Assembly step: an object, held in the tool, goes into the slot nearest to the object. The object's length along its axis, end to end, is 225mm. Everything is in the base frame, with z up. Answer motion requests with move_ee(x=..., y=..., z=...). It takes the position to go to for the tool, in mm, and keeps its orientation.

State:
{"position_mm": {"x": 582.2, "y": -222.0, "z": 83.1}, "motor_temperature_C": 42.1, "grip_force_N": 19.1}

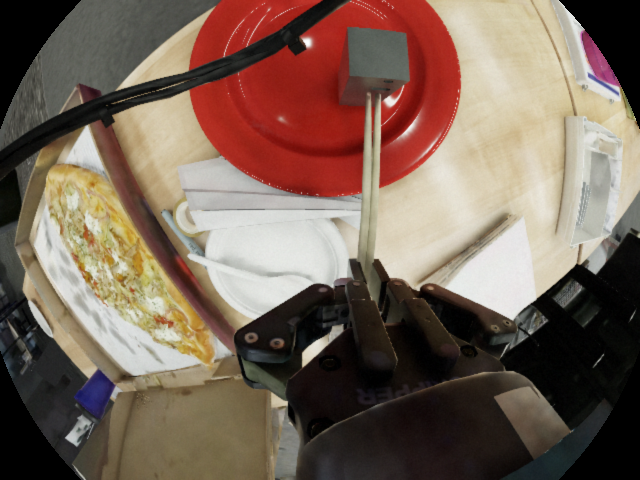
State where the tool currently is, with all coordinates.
{"x": 582.2, "y": -222.0, "z": 83.1}
